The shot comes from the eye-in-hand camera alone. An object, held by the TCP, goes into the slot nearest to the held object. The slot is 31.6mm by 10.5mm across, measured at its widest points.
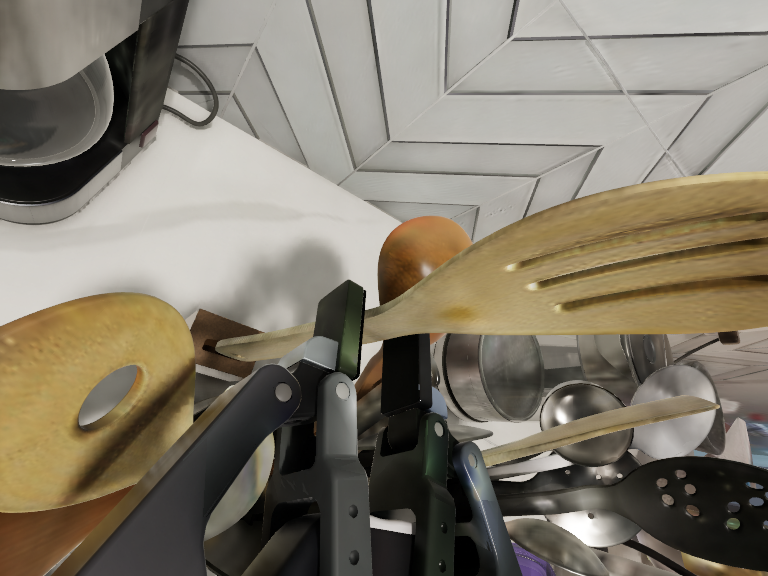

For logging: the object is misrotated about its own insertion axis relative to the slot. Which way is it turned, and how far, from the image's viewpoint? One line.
clockwise 3 degrees
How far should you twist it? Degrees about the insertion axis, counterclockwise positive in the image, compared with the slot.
+3
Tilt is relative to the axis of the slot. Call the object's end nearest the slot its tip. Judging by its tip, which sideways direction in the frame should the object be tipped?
Right
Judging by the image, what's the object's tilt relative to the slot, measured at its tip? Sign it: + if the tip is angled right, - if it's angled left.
-4°
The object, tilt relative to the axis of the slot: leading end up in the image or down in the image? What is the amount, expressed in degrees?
0°
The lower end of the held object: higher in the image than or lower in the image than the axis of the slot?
lower
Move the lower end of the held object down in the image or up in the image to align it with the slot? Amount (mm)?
4.4 mm up
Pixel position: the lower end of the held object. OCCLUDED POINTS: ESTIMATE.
(228, 352)
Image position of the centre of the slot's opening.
(224, 349)
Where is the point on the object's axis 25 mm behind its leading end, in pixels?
(240, 349)
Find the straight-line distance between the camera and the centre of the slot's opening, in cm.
32.3 cm
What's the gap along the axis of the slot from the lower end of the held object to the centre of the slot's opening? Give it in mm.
Unclear from this far: roughly 13 to 47 mm. A closer look would help.
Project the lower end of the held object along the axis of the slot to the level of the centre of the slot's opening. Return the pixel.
(220, 354)
